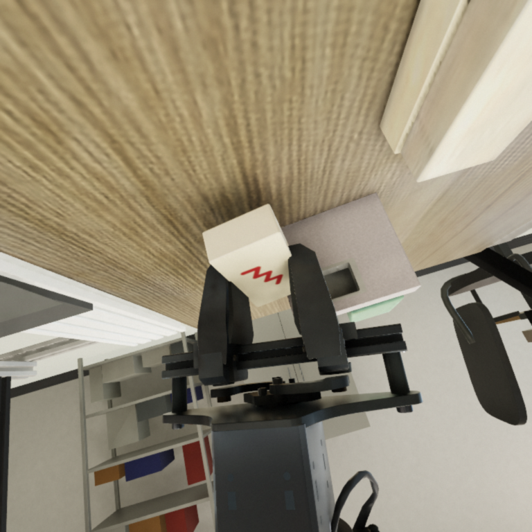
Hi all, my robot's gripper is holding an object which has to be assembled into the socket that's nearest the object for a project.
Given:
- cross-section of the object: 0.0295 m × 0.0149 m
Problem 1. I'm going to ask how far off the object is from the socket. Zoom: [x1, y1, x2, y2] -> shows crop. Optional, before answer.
[190, 90, 470, 370]
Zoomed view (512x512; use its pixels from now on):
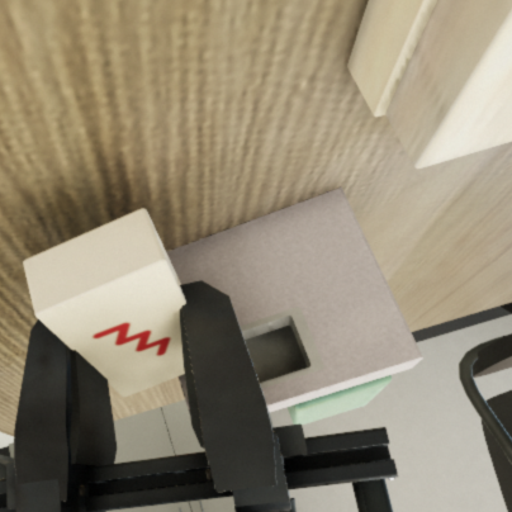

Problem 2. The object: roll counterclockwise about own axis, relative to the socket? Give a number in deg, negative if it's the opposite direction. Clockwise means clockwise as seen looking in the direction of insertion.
3.7

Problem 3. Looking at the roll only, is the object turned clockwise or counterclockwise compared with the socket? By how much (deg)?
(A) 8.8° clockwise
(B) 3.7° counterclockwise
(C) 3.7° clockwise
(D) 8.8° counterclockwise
B

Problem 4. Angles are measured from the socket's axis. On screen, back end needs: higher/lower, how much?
Lower, 7.7°

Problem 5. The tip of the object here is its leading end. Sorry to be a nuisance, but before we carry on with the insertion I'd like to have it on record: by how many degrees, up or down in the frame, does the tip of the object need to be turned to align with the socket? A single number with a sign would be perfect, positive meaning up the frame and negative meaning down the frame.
+7.7°

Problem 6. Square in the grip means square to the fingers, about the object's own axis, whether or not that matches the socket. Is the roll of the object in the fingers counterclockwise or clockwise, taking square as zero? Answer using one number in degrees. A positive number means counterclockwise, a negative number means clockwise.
12.8

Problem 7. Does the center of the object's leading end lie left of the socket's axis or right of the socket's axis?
Left

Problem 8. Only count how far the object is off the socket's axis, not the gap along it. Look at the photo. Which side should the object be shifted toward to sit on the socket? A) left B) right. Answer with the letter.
B

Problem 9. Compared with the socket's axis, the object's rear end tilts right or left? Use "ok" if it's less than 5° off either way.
ok

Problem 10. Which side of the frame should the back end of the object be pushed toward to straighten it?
Right
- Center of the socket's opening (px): (250, 356)
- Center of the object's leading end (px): (161, 359)
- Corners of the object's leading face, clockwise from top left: (110, 356), (198, 320), (215, 362), (123, 398)
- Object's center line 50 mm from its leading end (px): (107, 282)
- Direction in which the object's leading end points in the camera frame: [0.27, 0.40, 0.87]
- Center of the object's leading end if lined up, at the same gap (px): (249, 354)
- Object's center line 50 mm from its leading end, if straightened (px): (112, 310)
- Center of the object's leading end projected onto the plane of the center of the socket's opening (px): (163, 361)
